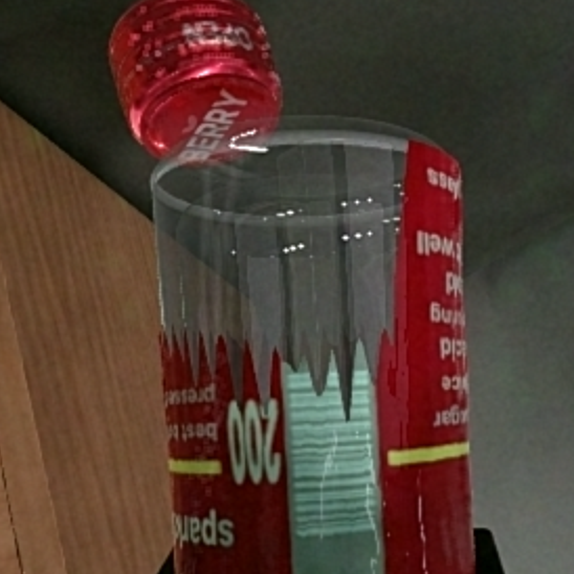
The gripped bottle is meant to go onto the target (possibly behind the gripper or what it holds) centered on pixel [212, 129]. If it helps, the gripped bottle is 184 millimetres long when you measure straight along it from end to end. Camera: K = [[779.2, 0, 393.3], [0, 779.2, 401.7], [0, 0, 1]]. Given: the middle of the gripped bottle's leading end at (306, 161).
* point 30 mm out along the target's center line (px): (256, 280)
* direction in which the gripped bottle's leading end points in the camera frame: [-0.05, -1.00, 0.00]
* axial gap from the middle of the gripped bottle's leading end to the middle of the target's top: 10.1 mm
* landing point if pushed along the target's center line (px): (291, 113)
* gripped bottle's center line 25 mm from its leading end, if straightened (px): (346, 287)
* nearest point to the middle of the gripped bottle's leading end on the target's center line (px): (226, 178)

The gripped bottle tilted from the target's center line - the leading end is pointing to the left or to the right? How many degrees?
14° right

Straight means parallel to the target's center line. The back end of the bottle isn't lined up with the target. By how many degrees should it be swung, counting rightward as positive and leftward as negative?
+14°

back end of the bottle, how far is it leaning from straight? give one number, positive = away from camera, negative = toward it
+13°

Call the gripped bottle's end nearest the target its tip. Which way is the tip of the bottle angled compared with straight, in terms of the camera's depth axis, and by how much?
Toward the camera, 13°

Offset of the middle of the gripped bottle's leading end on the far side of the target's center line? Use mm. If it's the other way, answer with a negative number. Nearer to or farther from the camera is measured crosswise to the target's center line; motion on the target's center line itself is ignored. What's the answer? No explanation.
1.7

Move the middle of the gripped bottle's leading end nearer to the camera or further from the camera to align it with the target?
nearer
